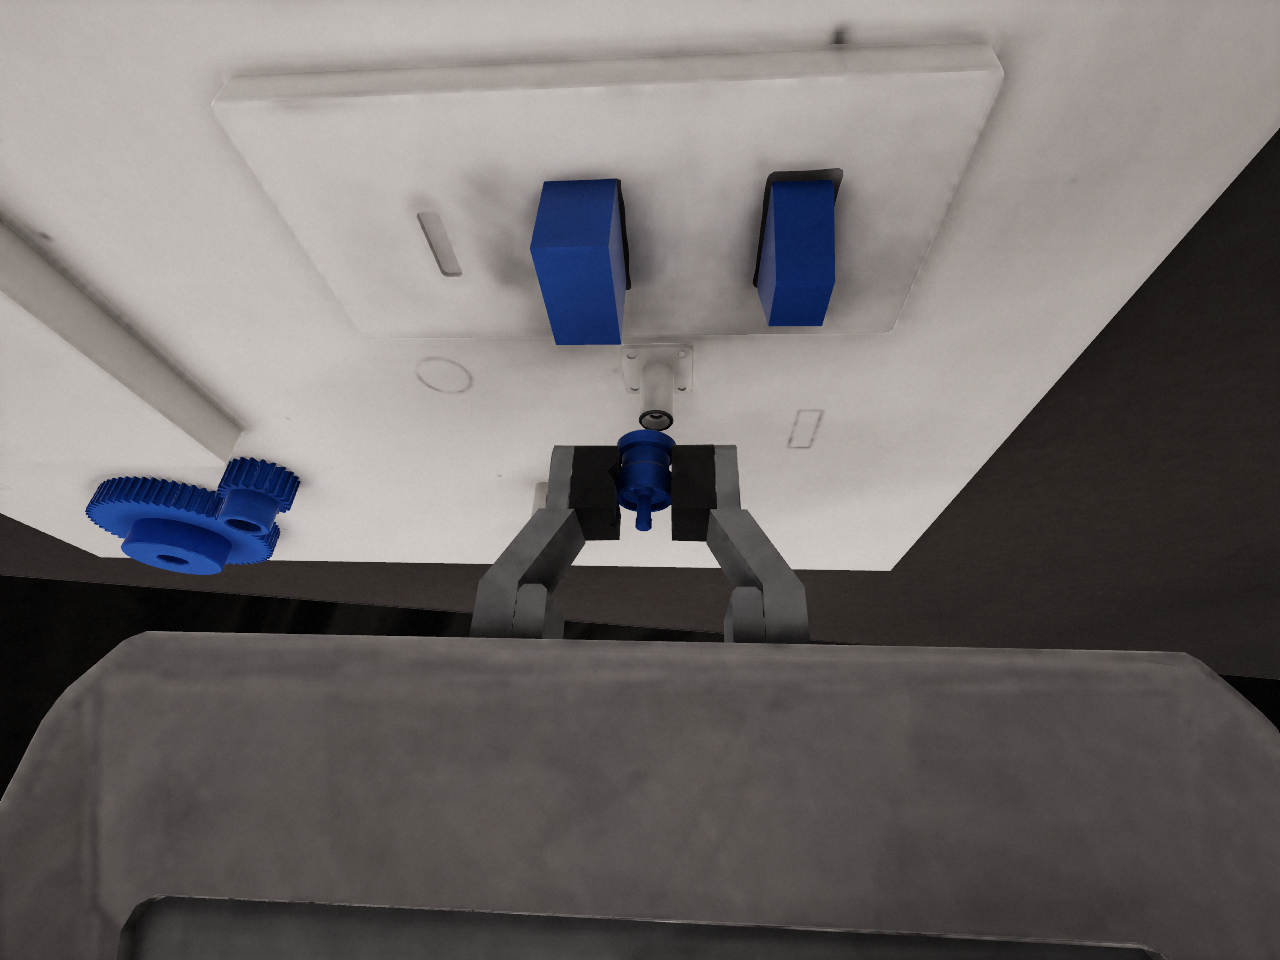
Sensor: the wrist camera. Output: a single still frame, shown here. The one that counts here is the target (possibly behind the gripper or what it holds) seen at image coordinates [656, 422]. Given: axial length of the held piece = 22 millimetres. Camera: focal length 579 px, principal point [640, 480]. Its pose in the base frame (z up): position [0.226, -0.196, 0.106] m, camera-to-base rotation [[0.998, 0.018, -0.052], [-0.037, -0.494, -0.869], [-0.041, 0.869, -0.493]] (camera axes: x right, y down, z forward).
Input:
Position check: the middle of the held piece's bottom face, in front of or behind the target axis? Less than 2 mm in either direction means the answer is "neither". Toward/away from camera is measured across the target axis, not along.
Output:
behind
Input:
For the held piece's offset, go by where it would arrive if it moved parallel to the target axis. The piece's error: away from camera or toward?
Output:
Away from the camera.
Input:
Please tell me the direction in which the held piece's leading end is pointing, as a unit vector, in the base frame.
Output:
[-0.01, -0.01, -1.00]
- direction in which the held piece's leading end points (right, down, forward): [0.03, -0.87, 0.50]
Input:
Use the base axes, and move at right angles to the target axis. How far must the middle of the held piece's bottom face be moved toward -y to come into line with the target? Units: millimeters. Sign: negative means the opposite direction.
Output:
-3.8
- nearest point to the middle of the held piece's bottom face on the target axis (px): [655, 436]
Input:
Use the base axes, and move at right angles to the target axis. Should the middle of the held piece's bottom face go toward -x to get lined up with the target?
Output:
no
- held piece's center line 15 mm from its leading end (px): [644, 499]
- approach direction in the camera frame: [0.04, -0.87, 0.49]
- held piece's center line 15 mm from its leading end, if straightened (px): [644, 500]
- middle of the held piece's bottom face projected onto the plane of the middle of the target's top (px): [647, 431]
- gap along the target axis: 4.2 mm
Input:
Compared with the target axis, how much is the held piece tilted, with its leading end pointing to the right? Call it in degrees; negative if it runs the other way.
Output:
0
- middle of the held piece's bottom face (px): [646, 445]
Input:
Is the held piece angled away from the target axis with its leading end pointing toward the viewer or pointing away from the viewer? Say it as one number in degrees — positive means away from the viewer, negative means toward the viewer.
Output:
0
